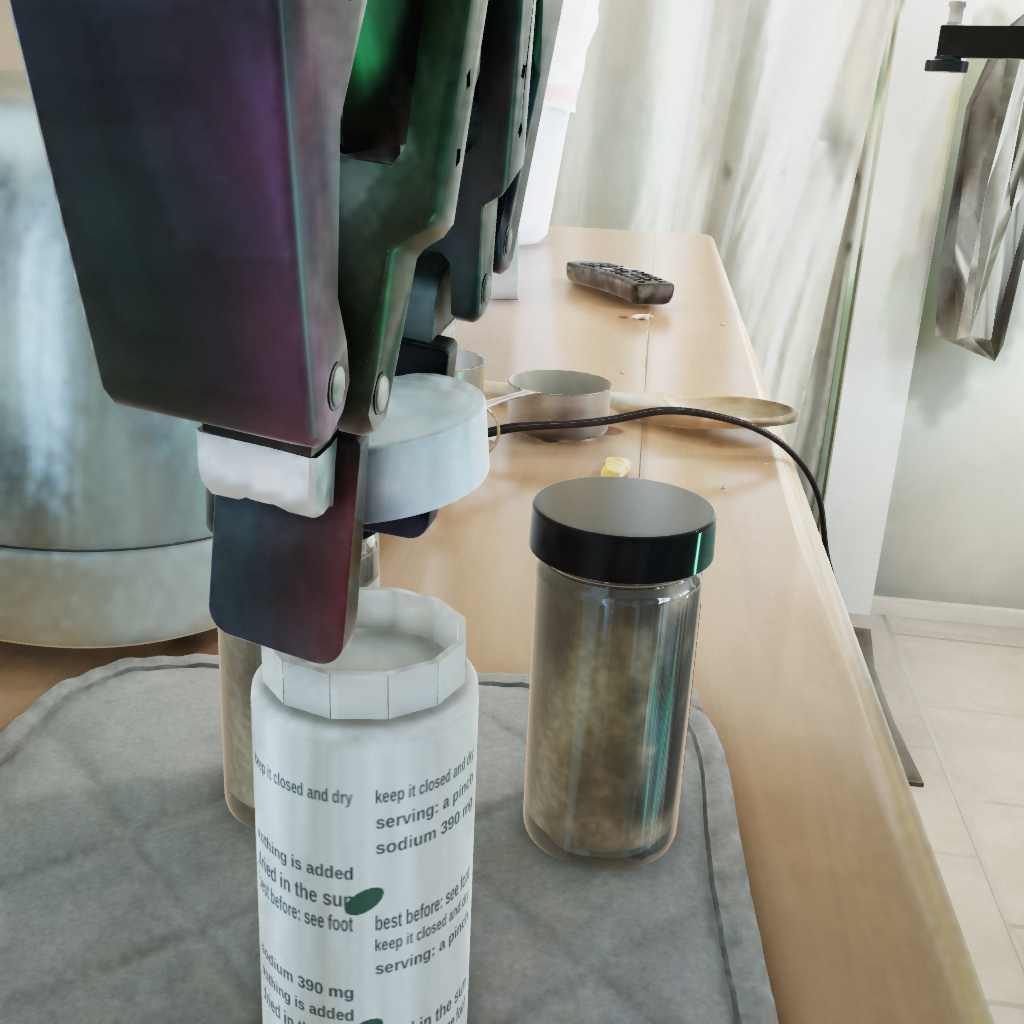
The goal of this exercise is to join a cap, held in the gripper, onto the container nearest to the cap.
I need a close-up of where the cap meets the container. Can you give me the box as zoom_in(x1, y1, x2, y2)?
zoom_in(160, 410, 590, 840)
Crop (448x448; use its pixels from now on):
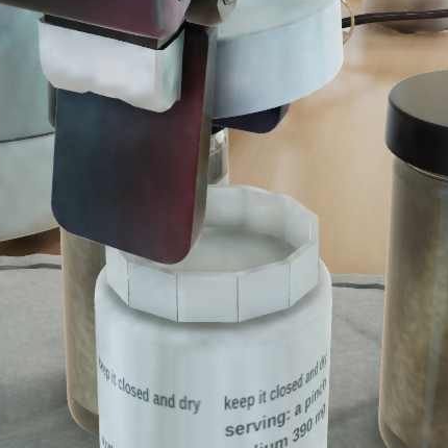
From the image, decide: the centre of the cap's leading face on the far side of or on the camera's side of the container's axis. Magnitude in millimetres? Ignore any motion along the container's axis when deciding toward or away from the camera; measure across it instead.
3.6 mm to the camera's side
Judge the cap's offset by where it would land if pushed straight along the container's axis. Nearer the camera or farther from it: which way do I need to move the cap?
Farther from it.
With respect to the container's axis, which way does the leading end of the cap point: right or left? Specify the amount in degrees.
5.2 deg right
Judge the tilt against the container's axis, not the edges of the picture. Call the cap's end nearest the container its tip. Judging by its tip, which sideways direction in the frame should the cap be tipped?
Left
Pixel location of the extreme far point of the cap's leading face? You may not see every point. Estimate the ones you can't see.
(211, 25)
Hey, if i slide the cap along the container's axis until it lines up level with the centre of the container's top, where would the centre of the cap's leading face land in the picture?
(211, 235)
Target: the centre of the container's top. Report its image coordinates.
(214, 226)
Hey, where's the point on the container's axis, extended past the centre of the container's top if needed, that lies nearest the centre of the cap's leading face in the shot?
(214, 60)
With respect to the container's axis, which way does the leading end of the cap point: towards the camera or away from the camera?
Away
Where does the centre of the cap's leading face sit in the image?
(211, 67)
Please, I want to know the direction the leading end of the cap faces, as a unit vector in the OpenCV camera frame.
[0.04, 0.92, 0.39]
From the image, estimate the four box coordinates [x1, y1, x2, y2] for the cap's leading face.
[76, 23, 342, 121]
